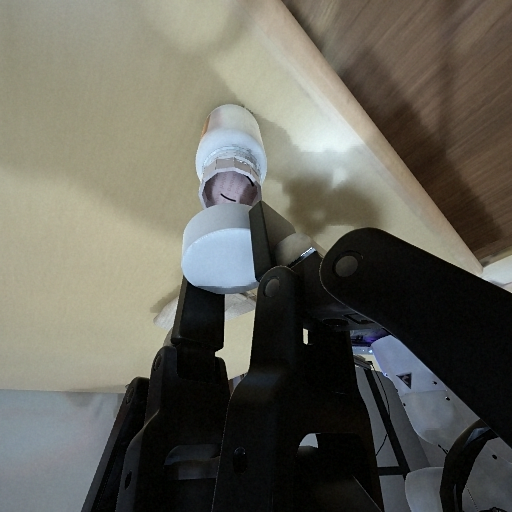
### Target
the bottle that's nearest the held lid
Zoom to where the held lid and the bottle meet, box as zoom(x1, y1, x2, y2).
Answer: zoom(120, 150, 300, 330)
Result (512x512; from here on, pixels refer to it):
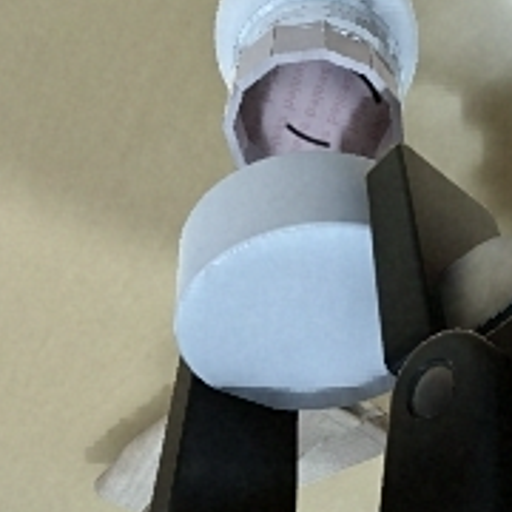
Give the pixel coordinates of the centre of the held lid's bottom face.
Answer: [314, 259]
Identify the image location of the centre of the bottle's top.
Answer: [315, 136]
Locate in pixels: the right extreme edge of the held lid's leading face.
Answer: [437, 253]
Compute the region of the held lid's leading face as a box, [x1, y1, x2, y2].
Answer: [179, 150, 439, 340]
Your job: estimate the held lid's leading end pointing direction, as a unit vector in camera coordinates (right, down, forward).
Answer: [-0.17, -0.73, 0.66]
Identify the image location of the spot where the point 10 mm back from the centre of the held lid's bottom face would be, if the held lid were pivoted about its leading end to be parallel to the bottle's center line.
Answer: [314, 302]
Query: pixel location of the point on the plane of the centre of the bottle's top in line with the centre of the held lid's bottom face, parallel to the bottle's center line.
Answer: [315, 136]
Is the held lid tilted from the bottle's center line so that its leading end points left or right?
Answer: left
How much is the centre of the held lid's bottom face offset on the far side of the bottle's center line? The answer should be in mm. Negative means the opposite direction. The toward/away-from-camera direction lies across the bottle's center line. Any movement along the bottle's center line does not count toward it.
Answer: 0.0
